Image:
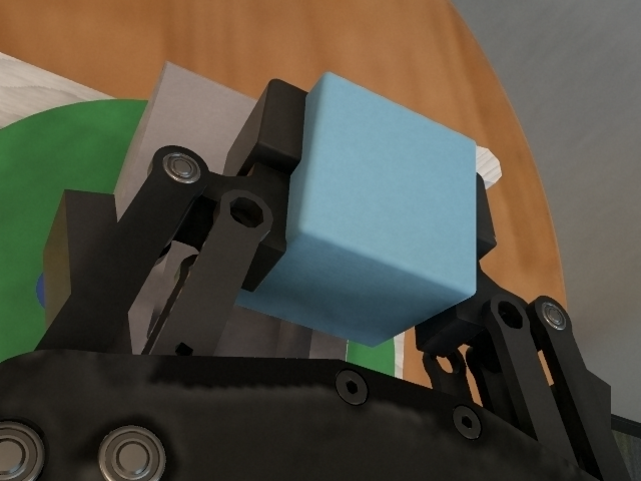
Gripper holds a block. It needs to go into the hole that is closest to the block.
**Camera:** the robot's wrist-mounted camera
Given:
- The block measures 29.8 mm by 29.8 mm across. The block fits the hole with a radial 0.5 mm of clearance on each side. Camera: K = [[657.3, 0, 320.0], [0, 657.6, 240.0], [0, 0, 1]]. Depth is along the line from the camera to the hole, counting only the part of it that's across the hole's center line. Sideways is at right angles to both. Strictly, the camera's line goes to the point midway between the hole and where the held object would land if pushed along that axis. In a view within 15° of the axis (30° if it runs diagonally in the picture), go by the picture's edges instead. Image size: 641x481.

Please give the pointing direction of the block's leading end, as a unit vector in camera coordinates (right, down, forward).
[-0.46, 0.40, 0.79]

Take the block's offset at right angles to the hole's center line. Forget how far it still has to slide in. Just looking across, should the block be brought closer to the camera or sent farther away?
closer

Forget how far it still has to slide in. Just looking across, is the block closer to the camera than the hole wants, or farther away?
farther away

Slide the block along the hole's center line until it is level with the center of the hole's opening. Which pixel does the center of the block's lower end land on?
(289, 275)

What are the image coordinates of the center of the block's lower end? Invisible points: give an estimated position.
(312, 254)

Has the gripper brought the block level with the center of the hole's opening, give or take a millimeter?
No

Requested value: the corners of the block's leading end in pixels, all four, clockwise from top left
(253, 162), (385, 215), (374, 350), (223, 302)

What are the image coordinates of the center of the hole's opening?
(243, 287)

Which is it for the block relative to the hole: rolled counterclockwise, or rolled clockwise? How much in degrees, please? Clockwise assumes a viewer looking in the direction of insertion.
0 degrees

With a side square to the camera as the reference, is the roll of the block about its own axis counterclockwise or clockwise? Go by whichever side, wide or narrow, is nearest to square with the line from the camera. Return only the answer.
Counterclockwise

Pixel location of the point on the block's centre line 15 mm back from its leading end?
(352, 220)

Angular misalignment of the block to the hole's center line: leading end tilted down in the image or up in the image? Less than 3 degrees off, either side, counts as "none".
none
